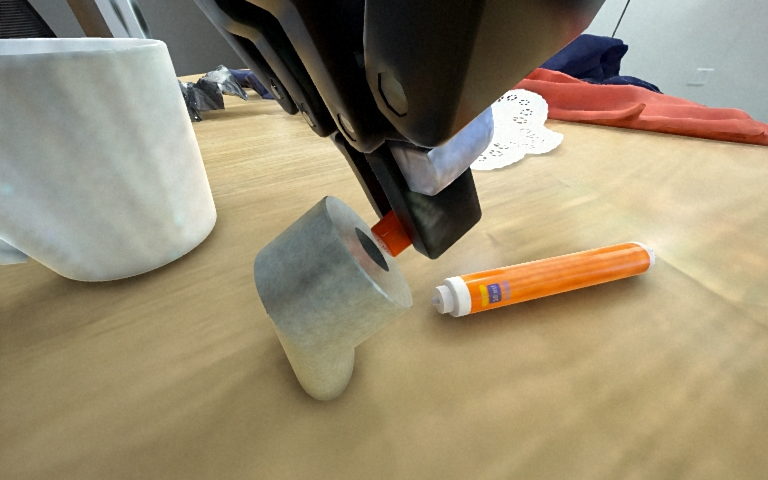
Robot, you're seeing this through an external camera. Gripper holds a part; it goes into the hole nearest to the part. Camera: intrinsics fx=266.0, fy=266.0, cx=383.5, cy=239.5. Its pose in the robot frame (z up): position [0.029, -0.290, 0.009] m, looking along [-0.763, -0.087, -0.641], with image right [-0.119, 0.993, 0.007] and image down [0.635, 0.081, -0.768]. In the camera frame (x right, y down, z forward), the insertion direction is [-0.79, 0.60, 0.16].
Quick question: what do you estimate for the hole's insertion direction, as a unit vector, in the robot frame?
[0.35, -0.75, -0.57]
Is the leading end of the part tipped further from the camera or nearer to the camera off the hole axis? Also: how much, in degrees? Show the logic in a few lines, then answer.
If it were straight, the part would be seen about 80° from end-on
It's seen about 99° from end-on
Its rear end leans 99 - 80 = 19° further from the camera, so its leading end points nearer to the camera
So: 19° nearer
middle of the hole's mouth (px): [372, 249]
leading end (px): [381, 243]
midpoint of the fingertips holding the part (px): [430, 223]
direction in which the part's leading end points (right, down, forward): [-0.76, 0.63, -0.17]
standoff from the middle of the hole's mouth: 3.2 mm
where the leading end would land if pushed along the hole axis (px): [373, 250]
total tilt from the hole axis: 20°
